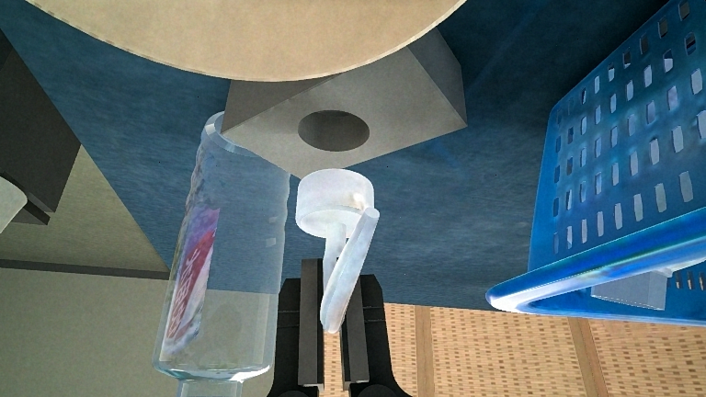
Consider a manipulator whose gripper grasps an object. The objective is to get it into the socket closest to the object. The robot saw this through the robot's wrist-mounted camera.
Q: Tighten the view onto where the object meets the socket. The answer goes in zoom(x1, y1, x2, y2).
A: zoom(120, 37, 480, 397)
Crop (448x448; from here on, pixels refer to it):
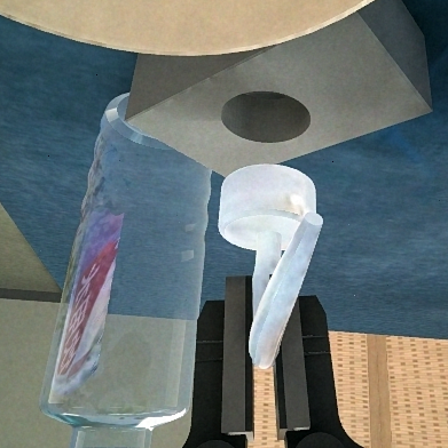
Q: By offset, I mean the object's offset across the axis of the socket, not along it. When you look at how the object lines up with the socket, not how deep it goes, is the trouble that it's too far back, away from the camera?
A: No
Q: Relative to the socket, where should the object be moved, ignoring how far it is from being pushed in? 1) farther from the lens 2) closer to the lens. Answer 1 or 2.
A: 1
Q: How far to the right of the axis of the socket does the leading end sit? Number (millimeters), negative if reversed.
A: +2
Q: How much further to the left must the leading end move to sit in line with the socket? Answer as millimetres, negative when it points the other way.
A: +2
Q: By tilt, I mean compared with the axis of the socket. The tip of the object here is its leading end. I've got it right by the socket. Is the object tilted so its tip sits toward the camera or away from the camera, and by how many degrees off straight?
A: Tip away from the camera, 4°
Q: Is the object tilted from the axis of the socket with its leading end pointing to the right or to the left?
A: left
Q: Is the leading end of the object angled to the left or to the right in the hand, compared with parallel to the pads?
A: right
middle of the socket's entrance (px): (265, 119)
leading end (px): (268, 186)
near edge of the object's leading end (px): (270, 161)
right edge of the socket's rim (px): (310, 122)
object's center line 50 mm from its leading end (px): (265, 340)
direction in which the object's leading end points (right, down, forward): [0.00, -0.88, 0.48]
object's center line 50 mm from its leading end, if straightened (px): (260, 342)
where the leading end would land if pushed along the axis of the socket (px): (272, 115)
